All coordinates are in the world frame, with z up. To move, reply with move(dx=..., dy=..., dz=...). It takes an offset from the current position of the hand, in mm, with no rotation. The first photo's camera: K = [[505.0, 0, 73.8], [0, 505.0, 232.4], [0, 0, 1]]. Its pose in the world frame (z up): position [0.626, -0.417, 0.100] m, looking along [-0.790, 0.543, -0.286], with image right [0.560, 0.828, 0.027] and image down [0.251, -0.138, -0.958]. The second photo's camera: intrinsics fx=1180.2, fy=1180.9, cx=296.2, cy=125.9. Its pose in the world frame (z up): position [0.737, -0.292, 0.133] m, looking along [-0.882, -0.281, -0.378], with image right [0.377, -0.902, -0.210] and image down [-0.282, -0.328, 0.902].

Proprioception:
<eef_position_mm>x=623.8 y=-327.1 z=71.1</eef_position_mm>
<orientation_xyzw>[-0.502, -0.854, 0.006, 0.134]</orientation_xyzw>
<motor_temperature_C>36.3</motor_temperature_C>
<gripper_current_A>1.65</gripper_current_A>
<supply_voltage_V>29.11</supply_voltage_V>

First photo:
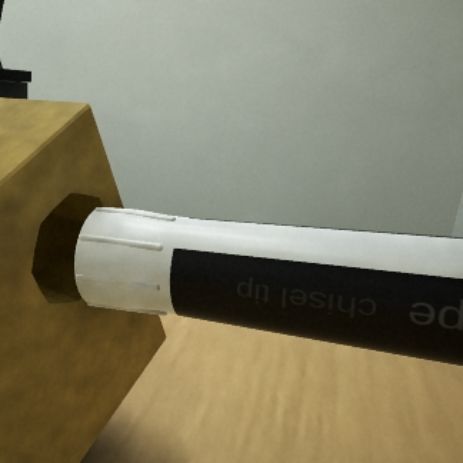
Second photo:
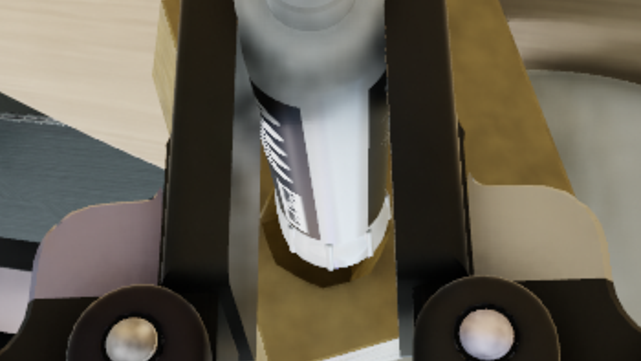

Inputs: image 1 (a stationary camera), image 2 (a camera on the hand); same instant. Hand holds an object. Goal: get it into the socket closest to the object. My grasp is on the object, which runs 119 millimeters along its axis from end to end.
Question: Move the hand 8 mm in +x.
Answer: move(dx=8.0, dy=0.0, dz=0.0)

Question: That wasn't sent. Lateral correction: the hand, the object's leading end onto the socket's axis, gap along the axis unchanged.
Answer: move(dx=-0.1, dy=0.3, dz=-0.4)
